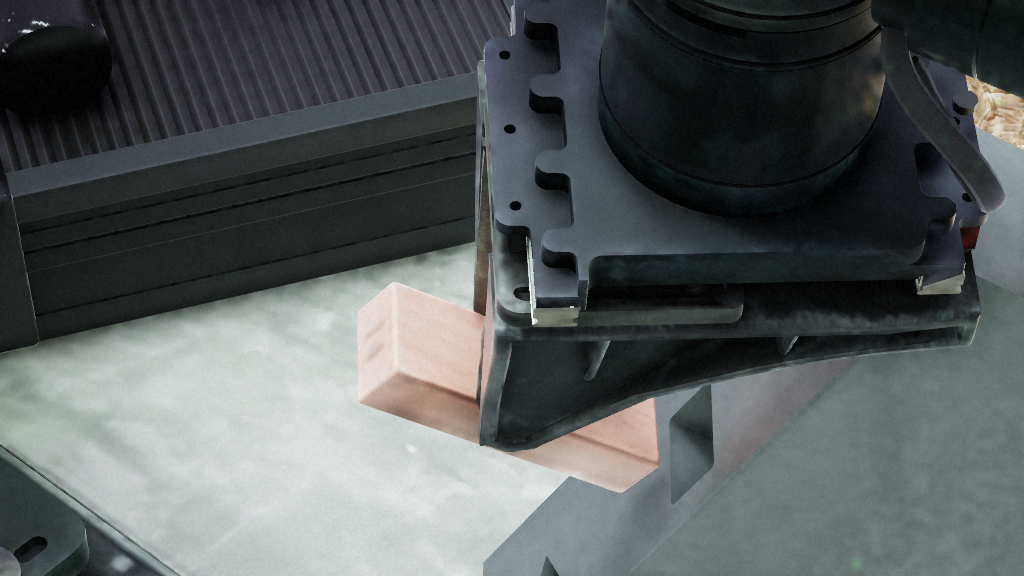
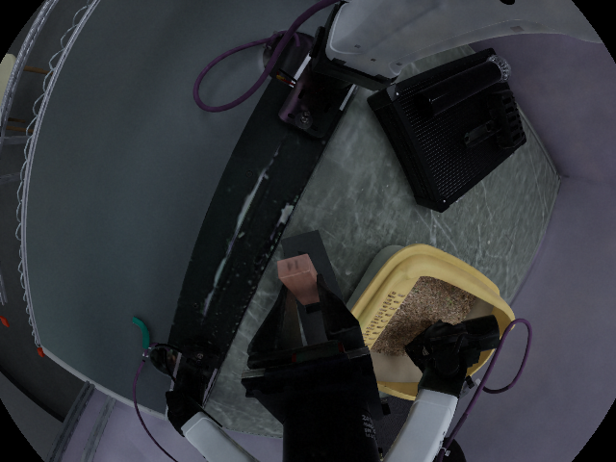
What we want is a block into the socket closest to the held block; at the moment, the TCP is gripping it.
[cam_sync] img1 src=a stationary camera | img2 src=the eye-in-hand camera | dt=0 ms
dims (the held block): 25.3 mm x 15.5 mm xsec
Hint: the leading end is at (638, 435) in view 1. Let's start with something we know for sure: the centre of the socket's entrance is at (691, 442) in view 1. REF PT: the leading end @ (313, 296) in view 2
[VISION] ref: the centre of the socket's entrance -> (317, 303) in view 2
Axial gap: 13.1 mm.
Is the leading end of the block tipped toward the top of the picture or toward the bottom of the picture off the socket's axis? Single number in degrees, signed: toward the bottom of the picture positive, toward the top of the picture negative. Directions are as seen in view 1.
-3
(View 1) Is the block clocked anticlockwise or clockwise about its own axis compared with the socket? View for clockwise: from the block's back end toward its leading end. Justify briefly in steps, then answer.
Across its leading end, its midline runs from (634, 391) to (641, 481)
Matched to the socket, that would run from (631, 393) to (644, 478)
So it's rolled about 6° clockwise
Answer: Clockwise
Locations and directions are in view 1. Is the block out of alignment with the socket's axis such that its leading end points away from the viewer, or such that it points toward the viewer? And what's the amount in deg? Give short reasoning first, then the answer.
If it were straight, the block would be seen about 65° from end-on
It's seen about 57° from end-on
Its back end leans 65 - 57 = 8° toward the viewer, so its leading end points away from the viewer
Answer: 8° away
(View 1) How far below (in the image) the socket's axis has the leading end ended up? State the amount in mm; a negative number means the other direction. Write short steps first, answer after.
Leading end at (638, 435), socket at (691, 442)
Gap along the axis ≈ 13.1 mm
Pushed straight in, it lands at (683, 455)
Its miss has a component of 15.2 px toward the bottom of the picture
Scale that way ≈ 4.17 px/mm
Offset = 15.2 / 4.17 = 3.6 mm
Answer: 3.6
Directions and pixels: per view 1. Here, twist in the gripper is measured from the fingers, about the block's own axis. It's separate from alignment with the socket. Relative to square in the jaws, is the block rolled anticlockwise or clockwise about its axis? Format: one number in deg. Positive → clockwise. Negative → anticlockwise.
2
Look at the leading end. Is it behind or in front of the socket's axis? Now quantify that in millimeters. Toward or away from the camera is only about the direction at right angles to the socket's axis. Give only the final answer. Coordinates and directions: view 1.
1.0 mm behind
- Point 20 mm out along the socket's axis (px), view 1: (621, 411)
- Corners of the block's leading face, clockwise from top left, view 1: (615, 405), (654, 376), (661, 466), (621, 495)
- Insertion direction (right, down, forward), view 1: [0.85, 0.38, 0.37]
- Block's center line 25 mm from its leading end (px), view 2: (308, 288)
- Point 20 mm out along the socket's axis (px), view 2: (315, 295)
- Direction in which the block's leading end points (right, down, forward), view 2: [0.22, 0.54, 0.81]
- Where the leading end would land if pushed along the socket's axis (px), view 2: (314, 300)
